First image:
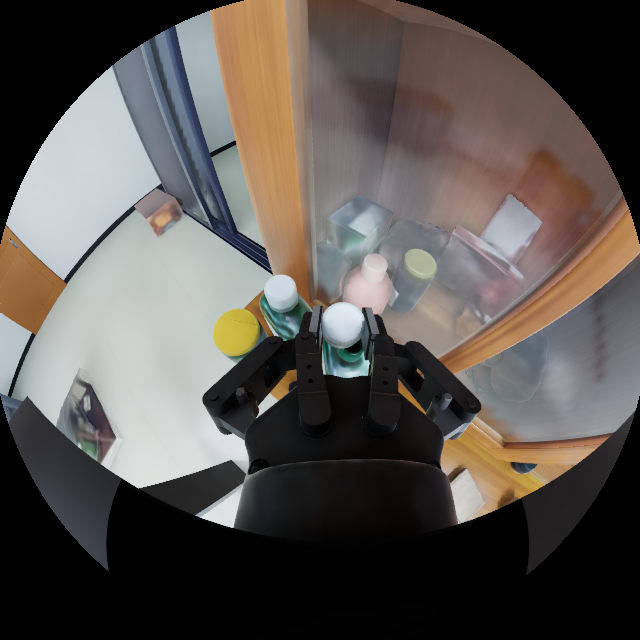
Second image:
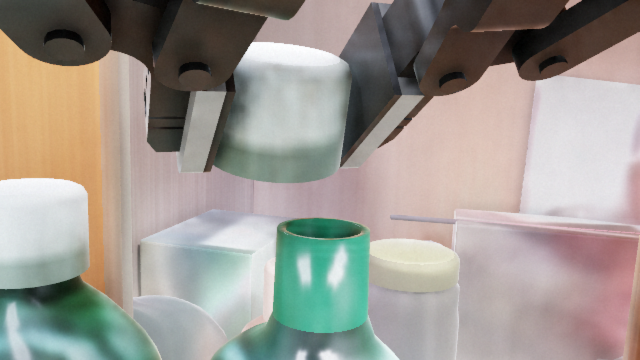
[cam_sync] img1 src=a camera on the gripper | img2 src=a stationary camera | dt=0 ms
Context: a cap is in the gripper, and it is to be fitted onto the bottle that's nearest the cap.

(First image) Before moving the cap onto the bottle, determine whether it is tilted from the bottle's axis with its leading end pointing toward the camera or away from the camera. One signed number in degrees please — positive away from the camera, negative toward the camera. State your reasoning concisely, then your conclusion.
If it were straight, the cap would be seen about 23° from end-on
It's seen about 10° from end-on
Its top leans 23 - 10 = 13° toward the camera, so its leading end points away from the camera
Answer: 13

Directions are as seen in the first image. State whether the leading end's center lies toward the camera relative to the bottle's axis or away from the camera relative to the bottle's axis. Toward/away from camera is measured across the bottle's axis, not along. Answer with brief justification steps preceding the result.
The first image: leading end at (341, 328), bottle at (353, 342)
The second image: leading end at (273, 156), bottle at (323, 228)
Let g be the gap along the axis, d the offset away from the first image's camera, and s the offset to the right in the first image
s ≈ -12.1 mm
In the first image it looks 6.7 mm out along the axis: 0.35 g + 0.93 d + 0.09 s = 6.7
In the second image it looks 16.1 mm out along the axis: 0.97 g + 0.25 d + 0.03 s = 16.1
Solving: g = 16.4 mm, d = 2.2 mm
Answer: Away

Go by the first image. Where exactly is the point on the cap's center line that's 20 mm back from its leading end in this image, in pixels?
(343, 324)

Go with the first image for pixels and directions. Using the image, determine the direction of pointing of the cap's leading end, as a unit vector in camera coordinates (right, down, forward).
[0.03, 0.19, 0.98]

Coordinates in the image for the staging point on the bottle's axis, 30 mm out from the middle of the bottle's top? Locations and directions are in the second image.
(328, 99)

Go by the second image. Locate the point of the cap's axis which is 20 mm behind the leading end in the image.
(281, 71)

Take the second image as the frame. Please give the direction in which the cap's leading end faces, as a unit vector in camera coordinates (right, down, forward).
[-0.12, 0.92, 0.38]

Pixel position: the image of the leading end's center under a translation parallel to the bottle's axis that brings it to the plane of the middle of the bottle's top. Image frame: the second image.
(272, 225)

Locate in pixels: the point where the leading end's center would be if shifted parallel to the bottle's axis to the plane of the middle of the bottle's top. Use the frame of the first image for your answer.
(339, 336)

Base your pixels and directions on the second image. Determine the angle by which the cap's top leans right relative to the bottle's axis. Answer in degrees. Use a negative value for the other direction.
4

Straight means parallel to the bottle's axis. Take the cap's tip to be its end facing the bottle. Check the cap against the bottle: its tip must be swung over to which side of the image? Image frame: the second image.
Right
